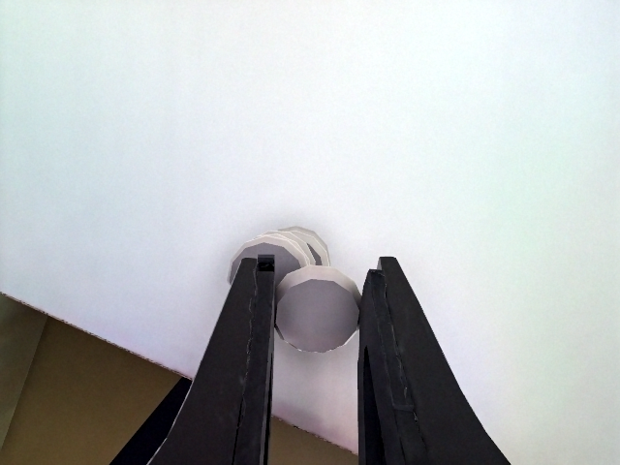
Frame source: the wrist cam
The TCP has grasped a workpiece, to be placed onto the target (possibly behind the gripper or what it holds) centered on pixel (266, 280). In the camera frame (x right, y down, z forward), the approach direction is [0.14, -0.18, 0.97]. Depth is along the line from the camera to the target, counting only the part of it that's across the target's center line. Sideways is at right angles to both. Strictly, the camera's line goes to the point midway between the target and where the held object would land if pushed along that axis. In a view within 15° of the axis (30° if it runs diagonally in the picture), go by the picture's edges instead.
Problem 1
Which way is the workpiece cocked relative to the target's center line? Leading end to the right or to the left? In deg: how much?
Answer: left, 13 deg

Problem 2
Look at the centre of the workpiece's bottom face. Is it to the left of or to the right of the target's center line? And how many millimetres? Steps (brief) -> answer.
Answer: Leading end at (316, 304), target at (266, 280)
Gap along the axis ≈ 8.0 mm
Pushed straight on, it lands at (322, 291)
Its miss has a component of 53.4 px to the right
Scale that way ≈ 5.26 px/mm
Offset = 53.4 / 5.26 = 10.2 mm
Answer: right, 10.2 mm

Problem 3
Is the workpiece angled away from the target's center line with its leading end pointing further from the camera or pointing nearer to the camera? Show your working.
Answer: Leading end at (316, 304)
10 mm back along its center line: (318, 333)
If it were straight, that would be at (308, 322)
The difference has a component of 4.8 px further from the camera
At about 5.85 px/mm, that's 4.8 / 5.85 = 0.8 mm
Its rear end leans asin(0.8 / 10) = 5° that way, so its leading end points nearer to the camera
Answer: nearer

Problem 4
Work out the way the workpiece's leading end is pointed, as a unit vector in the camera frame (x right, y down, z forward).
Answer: [-0.02, -0.36, 0.93]

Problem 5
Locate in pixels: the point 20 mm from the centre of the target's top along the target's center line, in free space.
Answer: (240, 312)

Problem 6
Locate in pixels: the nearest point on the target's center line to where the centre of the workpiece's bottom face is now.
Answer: (257, 291)
